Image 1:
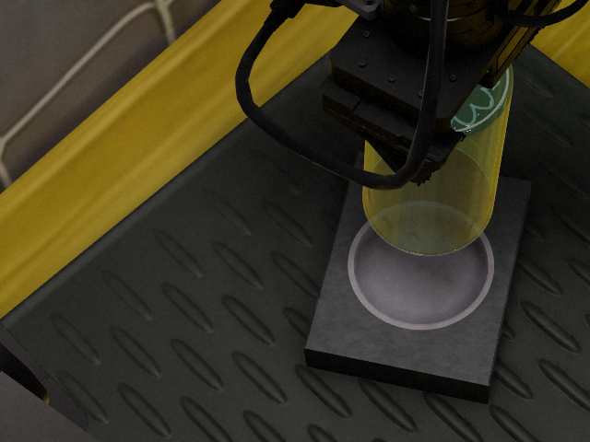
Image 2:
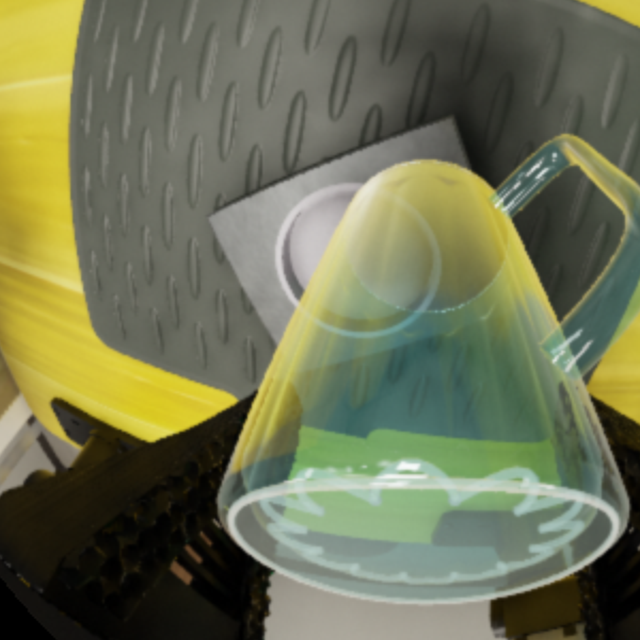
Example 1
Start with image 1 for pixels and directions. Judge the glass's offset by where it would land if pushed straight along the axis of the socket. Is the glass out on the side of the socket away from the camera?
Yes
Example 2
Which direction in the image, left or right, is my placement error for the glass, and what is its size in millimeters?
Right, 4.0 mm
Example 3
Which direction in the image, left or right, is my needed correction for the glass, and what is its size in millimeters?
Left, 4.0 mm
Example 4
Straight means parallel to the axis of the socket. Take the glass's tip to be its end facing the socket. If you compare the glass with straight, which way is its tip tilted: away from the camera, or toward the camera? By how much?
Away from the camera, 3 degrees
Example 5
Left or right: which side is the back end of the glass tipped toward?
Right
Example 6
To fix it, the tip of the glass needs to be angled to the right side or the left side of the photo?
It needs to be angled to the right side.
